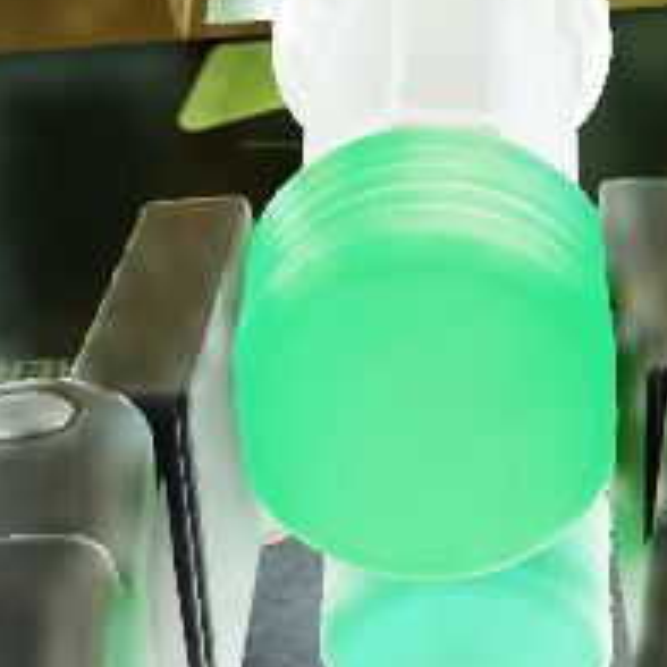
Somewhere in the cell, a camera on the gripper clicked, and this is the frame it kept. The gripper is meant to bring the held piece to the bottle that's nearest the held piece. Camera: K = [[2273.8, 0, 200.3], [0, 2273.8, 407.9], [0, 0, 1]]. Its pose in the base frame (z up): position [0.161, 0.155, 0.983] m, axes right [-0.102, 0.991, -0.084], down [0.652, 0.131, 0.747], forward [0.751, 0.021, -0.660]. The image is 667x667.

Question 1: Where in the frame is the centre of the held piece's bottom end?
(430, 286)
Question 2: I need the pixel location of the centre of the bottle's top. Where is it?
(435, 211)
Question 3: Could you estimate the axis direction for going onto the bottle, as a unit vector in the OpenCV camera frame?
[0.08, -0.75, 0.66]
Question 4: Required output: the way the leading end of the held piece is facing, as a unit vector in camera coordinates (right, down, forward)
[0.11, -0.52, 0.85]
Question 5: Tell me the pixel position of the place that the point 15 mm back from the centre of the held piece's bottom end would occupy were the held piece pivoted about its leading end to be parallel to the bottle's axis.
(426, 453)
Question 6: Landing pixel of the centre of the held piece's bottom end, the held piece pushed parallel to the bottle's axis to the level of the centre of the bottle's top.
(432, 208)
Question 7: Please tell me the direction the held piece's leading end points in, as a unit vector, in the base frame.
[0.29, 0.06, -0.96]
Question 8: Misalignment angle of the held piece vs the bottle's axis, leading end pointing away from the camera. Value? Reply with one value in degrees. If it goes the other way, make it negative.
17
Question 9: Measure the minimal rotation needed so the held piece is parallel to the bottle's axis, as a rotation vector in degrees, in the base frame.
[-3, 17, 0]
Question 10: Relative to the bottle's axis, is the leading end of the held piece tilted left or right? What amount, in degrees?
right, 1 degree
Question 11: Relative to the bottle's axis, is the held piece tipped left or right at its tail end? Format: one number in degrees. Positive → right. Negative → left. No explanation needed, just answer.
-1
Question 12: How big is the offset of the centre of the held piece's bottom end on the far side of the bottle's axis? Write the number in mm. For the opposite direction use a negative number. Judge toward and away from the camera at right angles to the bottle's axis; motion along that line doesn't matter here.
0
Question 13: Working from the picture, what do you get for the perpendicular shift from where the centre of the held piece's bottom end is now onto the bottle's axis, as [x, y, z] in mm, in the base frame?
[0.2, 0.3, 0.0]
